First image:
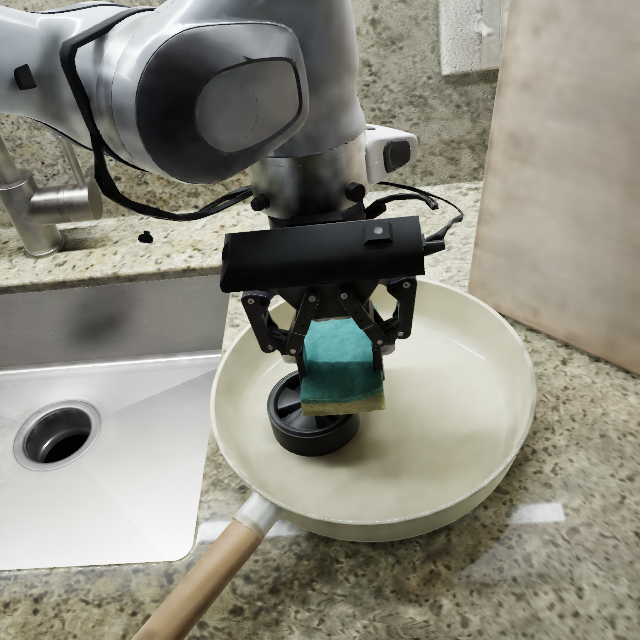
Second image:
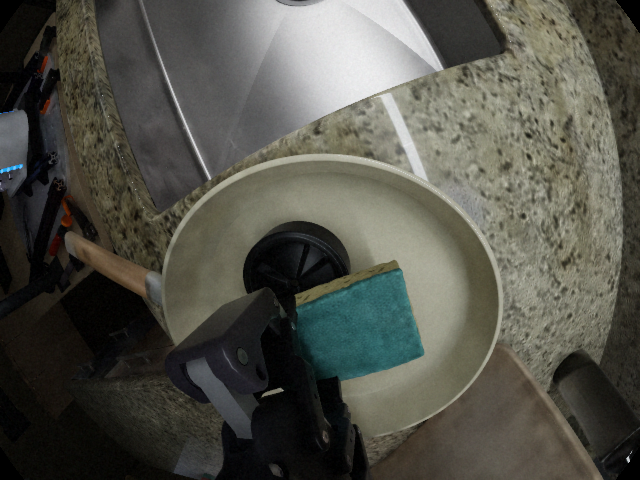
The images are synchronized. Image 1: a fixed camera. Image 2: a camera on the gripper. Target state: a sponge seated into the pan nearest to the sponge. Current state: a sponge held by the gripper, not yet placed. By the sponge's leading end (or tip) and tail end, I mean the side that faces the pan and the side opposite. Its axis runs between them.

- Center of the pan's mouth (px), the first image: (368, 379)
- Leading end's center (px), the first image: (343, 364)
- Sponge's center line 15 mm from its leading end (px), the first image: (341, 353)
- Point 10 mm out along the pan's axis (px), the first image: (367, 371)
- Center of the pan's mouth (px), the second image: (322, 353)
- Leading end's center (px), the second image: (330, 328)
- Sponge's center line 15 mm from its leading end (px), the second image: (328, 342)
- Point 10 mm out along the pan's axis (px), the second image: (321, 362)
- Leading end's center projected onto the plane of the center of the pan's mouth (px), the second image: (331, 326)
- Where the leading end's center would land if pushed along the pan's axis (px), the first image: (343, 366)
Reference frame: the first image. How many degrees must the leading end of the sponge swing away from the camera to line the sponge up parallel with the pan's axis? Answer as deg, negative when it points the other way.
0
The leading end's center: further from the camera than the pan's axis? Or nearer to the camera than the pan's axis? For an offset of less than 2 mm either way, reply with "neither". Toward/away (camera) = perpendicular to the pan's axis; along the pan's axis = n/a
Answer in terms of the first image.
Further
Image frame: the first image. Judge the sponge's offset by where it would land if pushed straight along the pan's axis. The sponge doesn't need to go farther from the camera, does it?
No, it doesn't.
